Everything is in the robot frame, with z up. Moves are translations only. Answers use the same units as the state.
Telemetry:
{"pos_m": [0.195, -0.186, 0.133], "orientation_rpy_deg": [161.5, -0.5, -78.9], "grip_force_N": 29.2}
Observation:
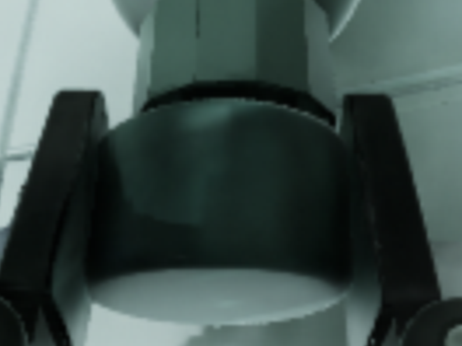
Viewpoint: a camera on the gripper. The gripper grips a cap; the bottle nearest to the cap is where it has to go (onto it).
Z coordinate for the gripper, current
0.133
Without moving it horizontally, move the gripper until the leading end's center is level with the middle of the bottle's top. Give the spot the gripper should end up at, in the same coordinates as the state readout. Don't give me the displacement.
[0.195, -0.186, 0.129]
